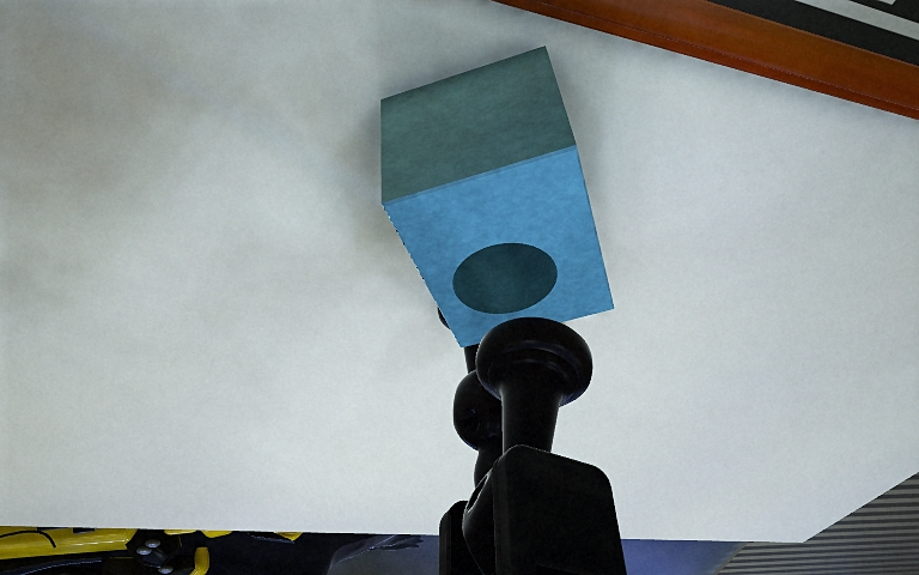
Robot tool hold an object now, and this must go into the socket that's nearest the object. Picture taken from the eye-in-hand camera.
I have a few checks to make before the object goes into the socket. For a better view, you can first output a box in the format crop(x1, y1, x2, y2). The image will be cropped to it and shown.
crop(310, 80, 770, 540)
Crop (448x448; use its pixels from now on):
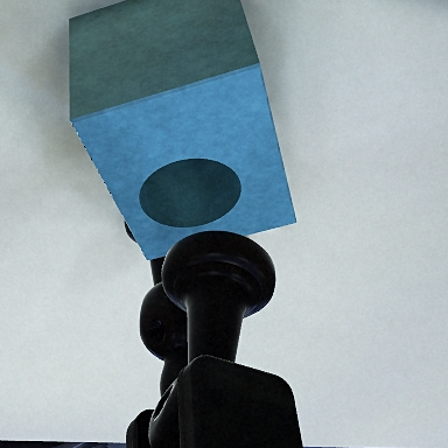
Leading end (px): (218, 267)
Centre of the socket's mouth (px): (190, 194)
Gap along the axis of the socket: 3.16 cm
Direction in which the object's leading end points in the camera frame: [0.14, -0.67, 0.73]
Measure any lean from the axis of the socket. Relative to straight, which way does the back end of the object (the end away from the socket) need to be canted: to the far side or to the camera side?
Far side
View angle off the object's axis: 48°
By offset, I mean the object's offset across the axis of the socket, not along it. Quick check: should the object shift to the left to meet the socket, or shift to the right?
It should shift to the left.
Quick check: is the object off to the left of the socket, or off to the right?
It's off to the right.
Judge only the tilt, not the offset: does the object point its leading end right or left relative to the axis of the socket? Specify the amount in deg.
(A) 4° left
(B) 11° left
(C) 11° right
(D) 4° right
C
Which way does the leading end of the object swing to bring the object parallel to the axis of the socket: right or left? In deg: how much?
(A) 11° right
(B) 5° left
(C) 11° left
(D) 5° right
C
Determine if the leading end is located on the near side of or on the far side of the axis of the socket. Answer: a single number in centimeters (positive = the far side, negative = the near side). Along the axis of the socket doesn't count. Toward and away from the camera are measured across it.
-0.86
